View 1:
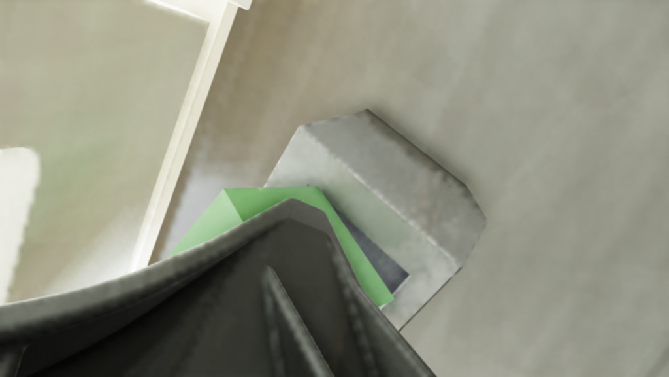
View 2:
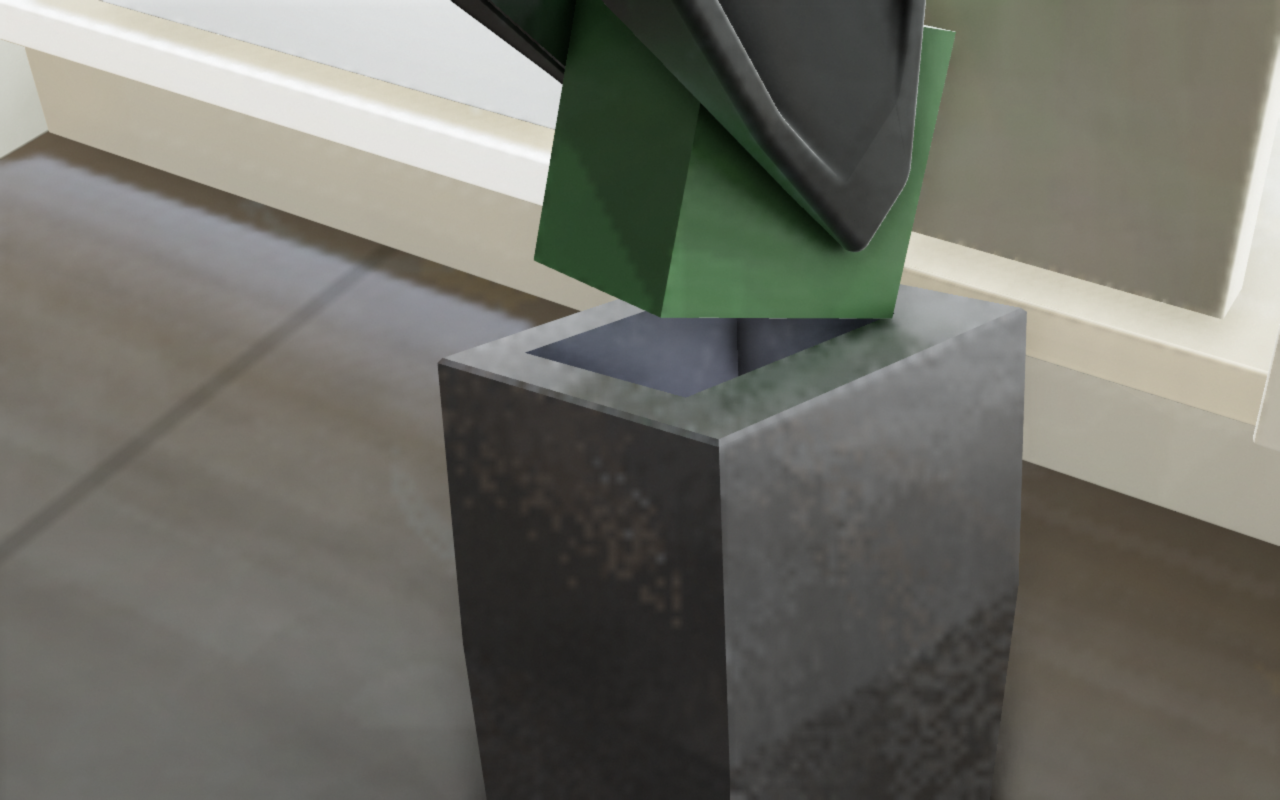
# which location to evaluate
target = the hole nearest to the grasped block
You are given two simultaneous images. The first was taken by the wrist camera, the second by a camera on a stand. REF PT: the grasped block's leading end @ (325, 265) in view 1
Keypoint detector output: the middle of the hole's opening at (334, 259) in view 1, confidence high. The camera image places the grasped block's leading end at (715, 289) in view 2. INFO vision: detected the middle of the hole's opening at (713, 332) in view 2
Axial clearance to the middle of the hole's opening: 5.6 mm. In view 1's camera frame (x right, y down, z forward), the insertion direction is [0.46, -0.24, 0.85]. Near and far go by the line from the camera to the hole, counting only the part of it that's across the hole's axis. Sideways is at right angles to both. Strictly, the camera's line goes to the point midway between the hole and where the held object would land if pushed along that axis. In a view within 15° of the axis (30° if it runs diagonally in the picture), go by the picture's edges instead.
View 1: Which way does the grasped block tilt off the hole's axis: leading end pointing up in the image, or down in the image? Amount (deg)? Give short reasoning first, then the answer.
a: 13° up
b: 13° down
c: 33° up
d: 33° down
Leading end at (325, 265)
10 mm back along its center line: (304, 271)
If it were straight, that would be at (307, 279)
The difference has a component of 8.5 px up in the image
At about 3.71 px/mm, that's 8.5 / 3.71 = 2.3 mm
Its rear end leans asin(2.3 / 10) = 13° that way, so its leading end points down in the image
Final answer: b

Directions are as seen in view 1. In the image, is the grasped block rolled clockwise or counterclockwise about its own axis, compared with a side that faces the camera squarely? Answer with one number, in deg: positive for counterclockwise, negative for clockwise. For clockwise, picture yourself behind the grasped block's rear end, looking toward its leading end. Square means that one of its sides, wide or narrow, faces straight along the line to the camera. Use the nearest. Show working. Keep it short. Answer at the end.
Across its leading end, its midline runs from (291, 212) to (362, 323)
Square to the camera, that would run from (307, 202) to (343, 331)
So it's rolled about 21° counterclockwise
Final answer: 21

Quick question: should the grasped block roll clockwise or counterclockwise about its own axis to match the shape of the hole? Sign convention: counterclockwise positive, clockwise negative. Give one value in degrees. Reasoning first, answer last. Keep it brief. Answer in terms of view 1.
Across its leading end, its midline runs from (291, 212) to (362, 323)
Matched to the hole, that would run from (286, 219) to (368, 317)
So it's rolled about 8° clockwise
Final answer: 8

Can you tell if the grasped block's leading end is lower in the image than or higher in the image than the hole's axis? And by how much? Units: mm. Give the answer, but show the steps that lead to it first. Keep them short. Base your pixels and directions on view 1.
Leading end at (325, 265), hole at (334, 259)
Gap along the axis ≈ 5.6 mm
Pushed straight in, it lands at (334, 258)
Its miss has a component of 1.0 px up in the image
Scale that way ≈ 3.35 px/mm
Offset = 1.0 / 3.35 = 0.3 mm
Final answer: higher, 0.3 mm
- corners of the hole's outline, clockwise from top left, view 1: (307, 183), (411, 276), (359, 333), (268, 245)
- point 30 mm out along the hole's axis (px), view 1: (277, 305)
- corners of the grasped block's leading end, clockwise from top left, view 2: (533, 260), (759, 266), (892, 318), (660, 317)
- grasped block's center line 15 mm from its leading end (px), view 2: (737, 172)
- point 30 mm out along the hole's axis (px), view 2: (705, 96)
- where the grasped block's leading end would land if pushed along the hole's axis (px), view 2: (716, 332)
